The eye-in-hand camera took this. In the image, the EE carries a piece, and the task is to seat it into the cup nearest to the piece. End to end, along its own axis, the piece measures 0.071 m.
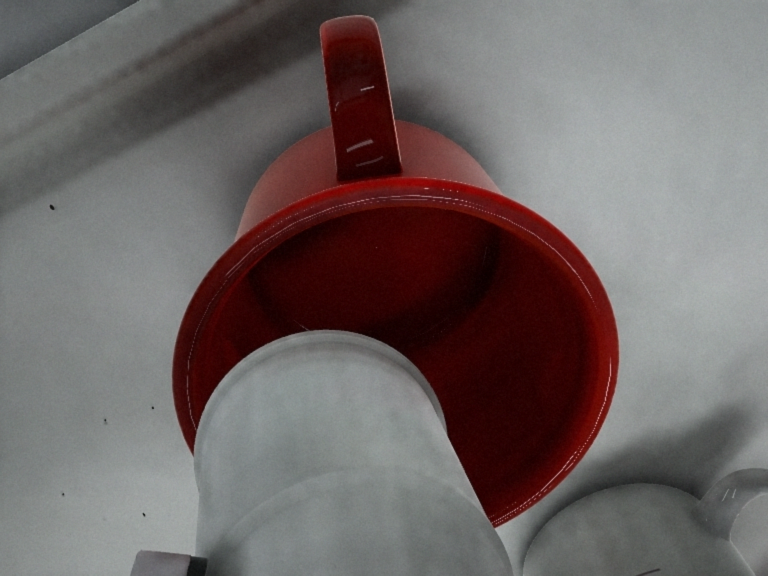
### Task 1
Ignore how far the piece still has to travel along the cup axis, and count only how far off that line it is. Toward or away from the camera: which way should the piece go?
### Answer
Away from the camera

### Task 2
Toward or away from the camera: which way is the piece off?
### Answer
Toward the camera

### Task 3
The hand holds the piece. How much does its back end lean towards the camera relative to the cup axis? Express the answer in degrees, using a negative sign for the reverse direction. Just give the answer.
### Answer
15

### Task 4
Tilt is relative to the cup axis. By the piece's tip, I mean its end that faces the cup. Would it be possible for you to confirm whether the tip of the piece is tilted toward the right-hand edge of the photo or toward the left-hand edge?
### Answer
It is tilted toward the left-hand edge.

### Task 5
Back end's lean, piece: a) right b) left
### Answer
a

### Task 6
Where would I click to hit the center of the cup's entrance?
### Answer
[401, 398]

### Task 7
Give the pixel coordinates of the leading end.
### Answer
[323, 450]

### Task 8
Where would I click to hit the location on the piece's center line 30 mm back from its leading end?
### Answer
[341, 538]

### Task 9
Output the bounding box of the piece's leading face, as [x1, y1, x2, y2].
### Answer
[195, 329, 444, 564]

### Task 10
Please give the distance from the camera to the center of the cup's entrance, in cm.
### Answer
13.9 cm

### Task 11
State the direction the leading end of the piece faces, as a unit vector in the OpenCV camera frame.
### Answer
[-0.17, -0.17, 0.97]

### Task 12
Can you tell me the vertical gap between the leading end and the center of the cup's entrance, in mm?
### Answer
15.3 mm

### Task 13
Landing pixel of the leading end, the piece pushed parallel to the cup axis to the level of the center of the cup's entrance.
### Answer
[323, 401]

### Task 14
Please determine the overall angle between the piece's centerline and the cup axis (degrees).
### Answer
16°
